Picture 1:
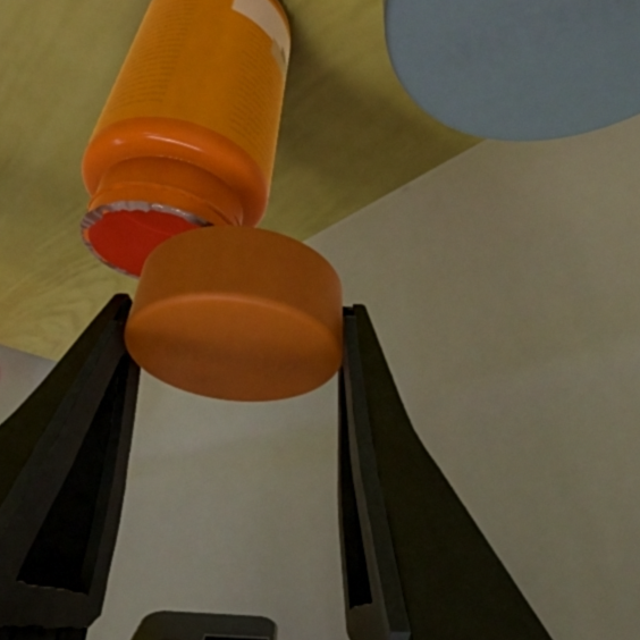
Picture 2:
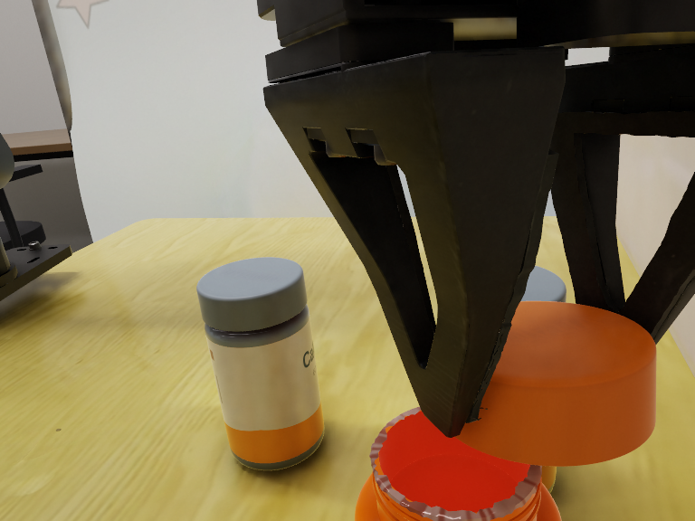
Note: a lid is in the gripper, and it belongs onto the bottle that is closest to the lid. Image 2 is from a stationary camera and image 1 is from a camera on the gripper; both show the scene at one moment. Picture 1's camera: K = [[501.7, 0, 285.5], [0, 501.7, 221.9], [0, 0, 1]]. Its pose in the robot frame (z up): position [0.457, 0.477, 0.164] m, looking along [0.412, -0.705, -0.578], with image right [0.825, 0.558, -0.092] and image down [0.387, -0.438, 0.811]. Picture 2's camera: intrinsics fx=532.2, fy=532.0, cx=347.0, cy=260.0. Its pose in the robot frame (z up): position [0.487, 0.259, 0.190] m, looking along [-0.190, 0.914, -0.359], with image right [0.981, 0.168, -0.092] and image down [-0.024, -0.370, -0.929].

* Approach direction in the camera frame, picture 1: [0.09, -0.81, 0.58]
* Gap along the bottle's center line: 8 mm
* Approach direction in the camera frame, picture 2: [0.09, 0.93, 0.36]
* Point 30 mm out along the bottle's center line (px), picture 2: (450, 344)
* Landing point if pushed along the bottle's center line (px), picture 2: (536, 429)
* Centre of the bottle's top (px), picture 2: (453, 452)
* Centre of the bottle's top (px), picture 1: (159, 251)
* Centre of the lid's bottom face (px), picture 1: (242, 291)
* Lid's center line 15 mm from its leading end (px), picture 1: (235, 344)
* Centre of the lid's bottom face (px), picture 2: (537, 403)
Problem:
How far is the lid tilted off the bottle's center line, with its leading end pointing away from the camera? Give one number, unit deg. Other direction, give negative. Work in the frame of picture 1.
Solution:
7
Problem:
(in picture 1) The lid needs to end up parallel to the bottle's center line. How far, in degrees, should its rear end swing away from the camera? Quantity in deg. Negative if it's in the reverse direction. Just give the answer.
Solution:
7
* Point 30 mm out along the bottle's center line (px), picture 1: (127, 364)
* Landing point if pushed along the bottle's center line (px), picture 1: (246, 265)
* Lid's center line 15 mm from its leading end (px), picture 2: (536, 347)
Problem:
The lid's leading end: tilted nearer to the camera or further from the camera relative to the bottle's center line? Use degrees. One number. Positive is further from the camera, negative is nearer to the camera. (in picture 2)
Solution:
-7
